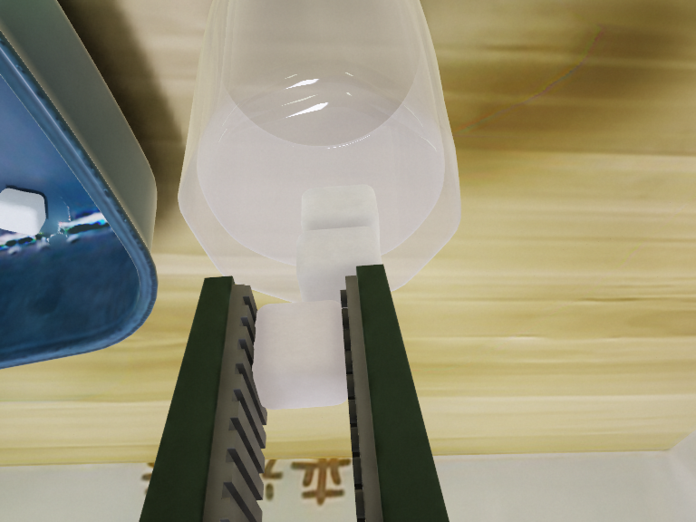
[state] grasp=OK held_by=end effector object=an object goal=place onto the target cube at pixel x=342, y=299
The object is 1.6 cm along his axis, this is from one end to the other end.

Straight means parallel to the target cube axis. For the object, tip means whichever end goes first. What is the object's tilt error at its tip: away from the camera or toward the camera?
The tip is off by 2.9° toward the camera.
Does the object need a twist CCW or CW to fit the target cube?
It needs a 2.9° twist CCW.
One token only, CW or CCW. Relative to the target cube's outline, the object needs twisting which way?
CCW
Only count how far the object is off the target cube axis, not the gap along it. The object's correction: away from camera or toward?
Toward the camera.
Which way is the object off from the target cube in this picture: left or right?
left
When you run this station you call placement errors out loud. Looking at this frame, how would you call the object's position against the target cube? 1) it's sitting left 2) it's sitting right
1
